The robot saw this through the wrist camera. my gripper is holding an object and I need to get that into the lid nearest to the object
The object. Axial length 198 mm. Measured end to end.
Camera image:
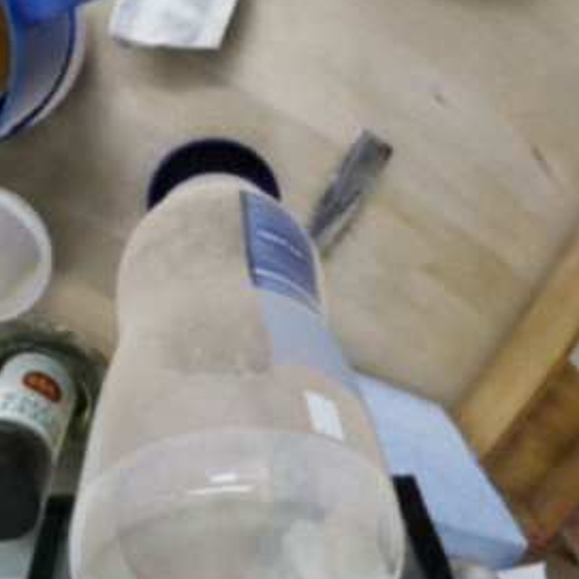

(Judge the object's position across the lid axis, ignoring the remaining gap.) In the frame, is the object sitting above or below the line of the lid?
Below
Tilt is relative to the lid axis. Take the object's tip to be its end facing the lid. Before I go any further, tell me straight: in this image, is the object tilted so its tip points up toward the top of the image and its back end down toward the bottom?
Yes
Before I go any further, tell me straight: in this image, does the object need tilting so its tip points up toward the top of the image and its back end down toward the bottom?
No
